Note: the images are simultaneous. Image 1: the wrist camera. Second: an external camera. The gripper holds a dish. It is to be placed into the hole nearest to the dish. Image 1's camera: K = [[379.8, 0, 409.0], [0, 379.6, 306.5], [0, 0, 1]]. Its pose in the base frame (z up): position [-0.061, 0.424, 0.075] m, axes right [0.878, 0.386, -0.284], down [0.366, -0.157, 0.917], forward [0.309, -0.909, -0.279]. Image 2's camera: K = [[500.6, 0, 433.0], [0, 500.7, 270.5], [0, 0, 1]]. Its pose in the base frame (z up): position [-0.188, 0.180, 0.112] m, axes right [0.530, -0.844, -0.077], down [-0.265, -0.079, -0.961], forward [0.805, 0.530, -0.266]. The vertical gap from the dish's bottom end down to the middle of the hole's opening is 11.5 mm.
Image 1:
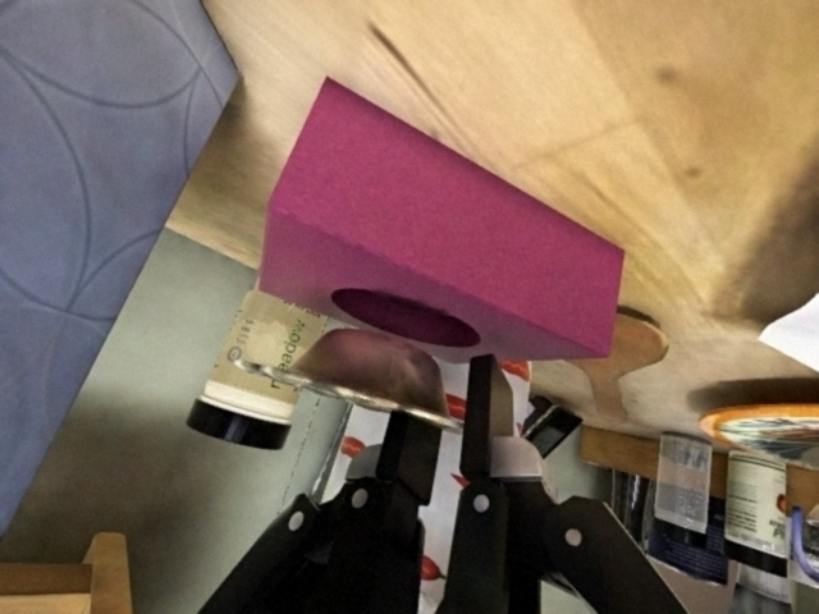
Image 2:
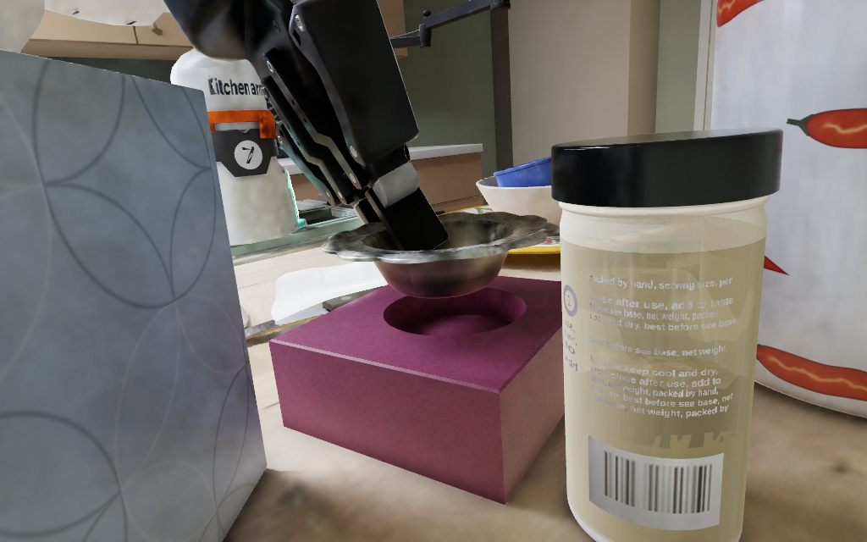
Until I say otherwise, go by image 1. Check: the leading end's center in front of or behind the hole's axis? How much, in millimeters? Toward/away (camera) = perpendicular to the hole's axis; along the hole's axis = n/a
In front, 2.7 mm

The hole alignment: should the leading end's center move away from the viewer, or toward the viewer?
Away

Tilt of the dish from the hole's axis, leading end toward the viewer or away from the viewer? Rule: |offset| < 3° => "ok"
ok
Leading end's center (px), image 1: (384, 343)
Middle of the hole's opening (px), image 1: (404, 321)
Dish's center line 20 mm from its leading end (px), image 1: (368, 395)
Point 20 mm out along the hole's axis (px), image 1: (389, 369)
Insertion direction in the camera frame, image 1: [0.28, -0.92, 0.28]
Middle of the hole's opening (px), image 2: (454, 308)
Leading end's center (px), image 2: (443, 285)
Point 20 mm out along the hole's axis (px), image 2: (450, 263)
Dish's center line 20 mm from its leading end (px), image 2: (439, 238)
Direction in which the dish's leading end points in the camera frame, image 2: [0.08, 0.96, 0.25]
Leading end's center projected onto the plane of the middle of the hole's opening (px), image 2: (445, 311)
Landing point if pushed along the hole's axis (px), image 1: (393, 316)
